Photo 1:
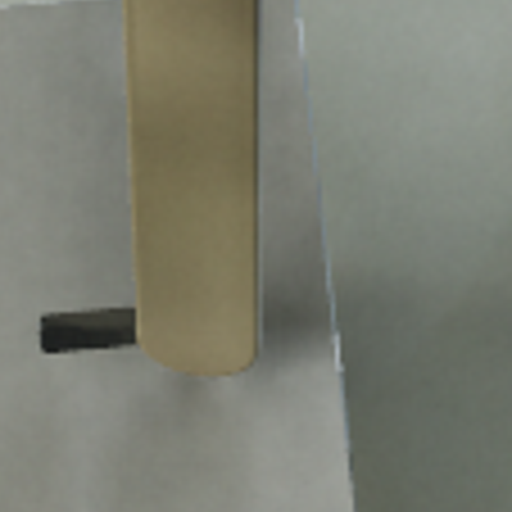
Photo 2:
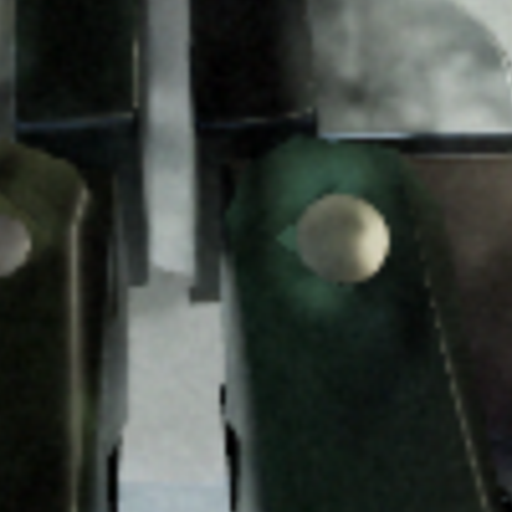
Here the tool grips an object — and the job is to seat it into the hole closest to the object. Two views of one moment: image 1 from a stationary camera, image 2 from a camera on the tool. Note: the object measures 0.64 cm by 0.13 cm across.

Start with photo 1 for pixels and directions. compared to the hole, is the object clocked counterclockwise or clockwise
clockwise

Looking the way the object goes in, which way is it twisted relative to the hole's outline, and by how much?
Clockwise, 15°

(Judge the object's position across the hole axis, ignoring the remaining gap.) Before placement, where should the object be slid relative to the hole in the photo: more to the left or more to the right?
It should be slid more to the left.

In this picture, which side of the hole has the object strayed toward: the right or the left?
It has strayed toward the right.

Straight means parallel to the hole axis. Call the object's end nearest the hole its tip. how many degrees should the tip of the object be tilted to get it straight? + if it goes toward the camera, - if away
-11°

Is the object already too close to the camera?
Yes
